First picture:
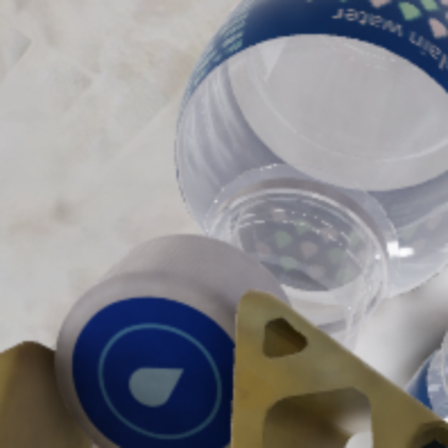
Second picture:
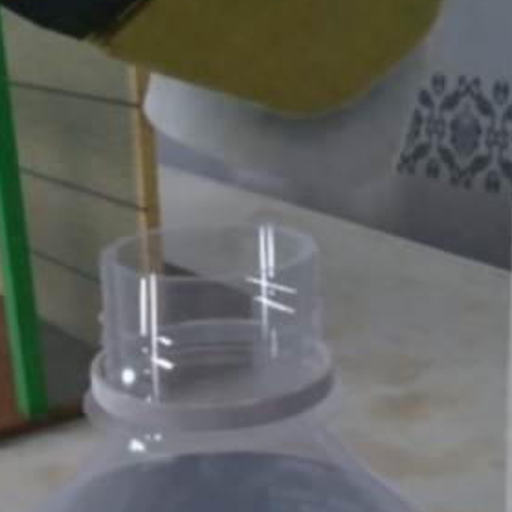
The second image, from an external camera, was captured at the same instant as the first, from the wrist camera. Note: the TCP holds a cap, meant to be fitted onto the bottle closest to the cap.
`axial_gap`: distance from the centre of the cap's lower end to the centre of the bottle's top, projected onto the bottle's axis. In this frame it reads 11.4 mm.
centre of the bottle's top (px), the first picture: (273, 323)
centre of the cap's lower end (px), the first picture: (193, 336)
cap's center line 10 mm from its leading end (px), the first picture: (171, 365)
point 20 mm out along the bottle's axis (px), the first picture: (237, 415)
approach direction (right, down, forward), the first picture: [0.36, -0.40, 0.84]
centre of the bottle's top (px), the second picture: (207, 248)
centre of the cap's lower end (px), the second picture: (270, 136)
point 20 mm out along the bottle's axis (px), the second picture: (199, 70)
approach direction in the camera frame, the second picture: [0.06, 0.88, 0.47]
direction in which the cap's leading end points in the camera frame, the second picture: [-0.20, 0.80, 0.56]
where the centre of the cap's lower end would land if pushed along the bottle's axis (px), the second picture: (271, 231)
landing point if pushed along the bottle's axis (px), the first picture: (216, 287)
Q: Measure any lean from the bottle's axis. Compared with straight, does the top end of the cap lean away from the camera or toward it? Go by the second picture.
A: toward
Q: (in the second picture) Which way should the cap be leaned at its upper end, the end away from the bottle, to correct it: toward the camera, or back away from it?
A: Back away from it
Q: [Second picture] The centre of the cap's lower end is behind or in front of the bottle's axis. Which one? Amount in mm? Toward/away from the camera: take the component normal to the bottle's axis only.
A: 6.6 mm behind
